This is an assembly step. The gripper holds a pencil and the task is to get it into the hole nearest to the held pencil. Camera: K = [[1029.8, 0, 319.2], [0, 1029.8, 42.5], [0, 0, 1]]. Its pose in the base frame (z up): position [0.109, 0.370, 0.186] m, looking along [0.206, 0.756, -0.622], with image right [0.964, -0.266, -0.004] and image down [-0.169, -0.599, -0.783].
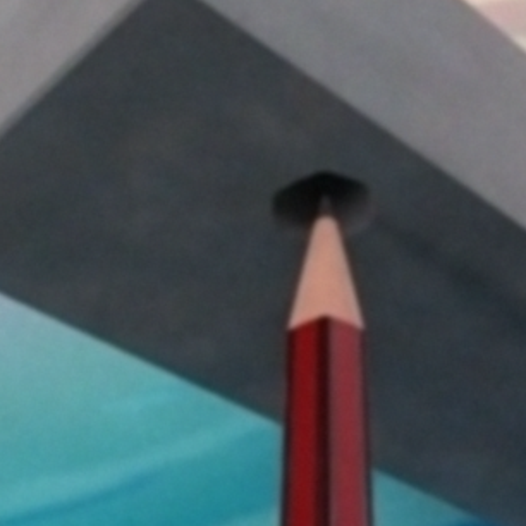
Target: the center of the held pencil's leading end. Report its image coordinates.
(325, 196)

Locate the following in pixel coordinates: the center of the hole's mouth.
(323, 209)

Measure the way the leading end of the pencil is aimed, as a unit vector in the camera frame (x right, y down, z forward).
[0.00, -0.53, 0.85]

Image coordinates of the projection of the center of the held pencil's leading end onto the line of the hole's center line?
(324, 224)

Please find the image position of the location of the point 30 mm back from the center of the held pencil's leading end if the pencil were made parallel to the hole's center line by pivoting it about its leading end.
(355, 483)

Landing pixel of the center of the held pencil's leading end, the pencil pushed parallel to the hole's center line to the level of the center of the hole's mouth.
(324, 181)

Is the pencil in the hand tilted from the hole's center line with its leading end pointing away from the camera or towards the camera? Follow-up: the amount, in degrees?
away, 7°

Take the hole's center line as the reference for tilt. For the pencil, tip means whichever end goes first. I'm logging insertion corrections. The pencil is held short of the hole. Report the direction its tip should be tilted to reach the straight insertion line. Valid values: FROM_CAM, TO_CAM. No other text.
TO_CAM

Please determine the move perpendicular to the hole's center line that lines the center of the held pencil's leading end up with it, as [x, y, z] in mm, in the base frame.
[-0.1, 0.0, -4.1]

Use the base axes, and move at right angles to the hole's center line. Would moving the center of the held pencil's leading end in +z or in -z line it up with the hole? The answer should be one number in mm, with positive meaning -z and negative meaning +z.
4.1

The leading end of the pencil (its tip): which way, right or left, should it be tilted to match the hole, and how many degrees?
Left, 4°

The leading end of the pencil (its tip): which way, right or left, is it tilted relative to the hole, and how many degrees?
Right, 4°

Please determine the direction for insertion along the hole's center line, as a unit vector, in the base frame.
[0.20, 0.98, 0.00]

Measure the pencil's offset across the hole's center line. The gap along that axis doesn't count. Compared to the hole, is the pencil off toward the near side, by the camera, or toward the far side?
Toward the near side, 4.1 mm.

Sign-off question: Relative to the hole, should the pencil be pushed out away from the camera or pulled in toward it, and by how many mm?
Out away from the camera, 4.1 mm

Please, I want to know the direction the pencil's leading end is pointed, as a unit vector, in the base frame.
[0.27, 0.96, -0.11]
